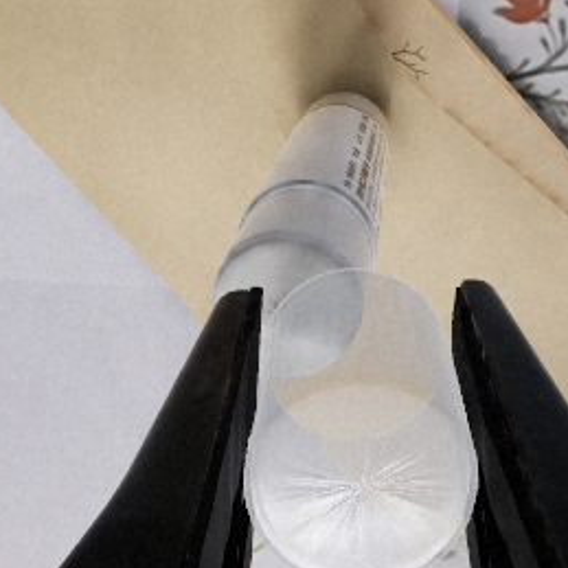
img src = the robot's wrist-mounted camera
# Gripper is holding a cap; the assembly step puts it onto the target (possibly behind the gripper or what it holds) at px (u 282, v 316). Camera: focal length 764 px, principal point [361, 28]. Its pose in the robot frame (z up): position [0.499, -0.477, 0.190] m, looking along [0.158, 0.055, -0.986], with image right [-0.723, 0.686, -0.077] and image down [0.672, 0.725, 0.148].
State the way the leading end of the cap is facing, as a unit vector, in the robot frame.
[0.09, -0.07, -0.99]
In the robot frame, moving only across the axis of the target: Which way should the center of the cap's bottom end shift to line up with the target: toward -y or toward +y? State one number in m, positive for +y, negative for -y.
-0.0090
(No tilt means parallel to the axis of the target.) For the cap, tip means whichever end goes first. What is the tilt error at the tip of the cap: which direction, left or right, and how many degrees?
Left, 6°
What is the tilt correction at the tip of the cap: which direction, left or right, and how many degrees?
Right, 6°
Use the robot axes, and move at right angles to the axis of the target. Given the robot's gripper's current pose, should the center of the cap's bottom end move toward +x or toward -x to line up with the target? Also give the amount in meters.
0.0071 m +x
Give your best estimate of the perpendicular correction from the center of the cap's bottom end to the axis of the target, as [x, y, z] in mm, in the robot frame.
[7.1, -9.0, 0.0]
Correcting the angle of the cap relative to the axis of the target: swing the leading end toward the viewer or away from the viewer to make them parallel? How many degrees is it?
2 deg toward
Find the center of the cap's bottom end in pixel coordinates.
[355, 355]
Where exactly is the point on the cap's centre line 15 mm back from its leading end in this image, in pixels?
[358, 426]
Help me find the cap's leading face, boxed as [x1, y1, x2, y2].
[260, 266, 448, 442]
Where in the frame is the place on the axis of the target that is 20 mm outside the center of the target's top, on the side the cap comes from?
[253, 401]
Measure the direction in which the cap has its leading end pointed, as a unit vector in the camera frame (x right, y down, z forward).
[-0.04, -0.13, 0.99]
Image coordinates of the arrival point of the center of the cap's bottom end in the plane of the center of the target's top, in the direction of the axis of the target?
[359, 329]
